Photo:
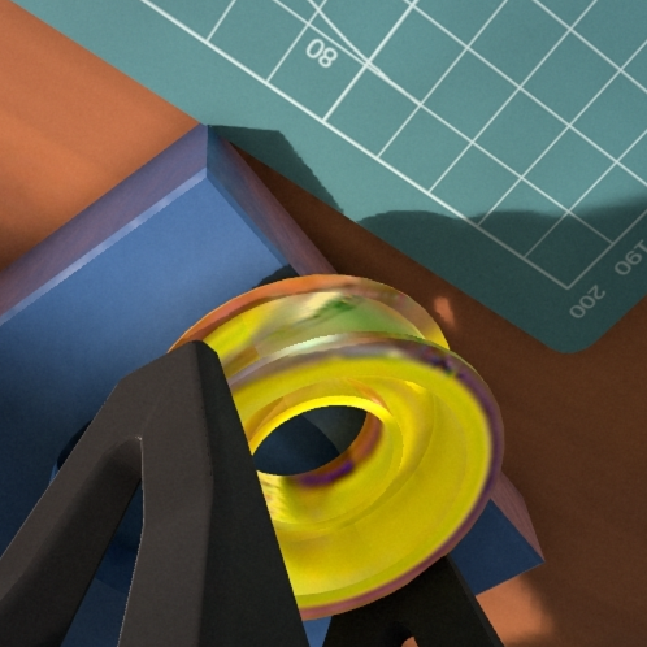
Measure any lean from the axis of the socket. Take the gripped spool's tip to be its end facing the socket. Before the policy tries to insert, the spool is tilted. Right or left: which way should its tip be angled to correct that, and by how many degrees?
Right, 13.3 degrees

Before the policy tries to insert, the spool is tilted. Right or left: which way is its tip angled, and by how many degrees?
Left, 13.3 degrees

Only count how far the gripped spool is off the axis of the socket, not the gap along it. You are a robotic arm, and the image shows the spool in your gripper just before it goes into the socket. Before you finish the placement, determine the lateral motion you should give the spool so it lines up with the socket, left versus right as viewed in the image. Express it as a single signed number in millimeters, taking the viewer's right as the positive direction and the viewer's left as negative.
-16 mm

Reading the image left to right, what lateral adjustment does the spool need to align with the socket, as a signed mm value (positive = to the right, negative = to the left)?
-16 mm

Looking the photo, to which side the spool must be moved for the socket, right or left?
Left

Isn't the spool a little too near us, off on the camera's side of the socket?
Yes

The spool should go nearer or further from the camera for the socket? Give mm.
Further, 25 mm.

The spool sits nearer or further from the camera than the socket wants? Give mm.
Nearer, 25 mm.
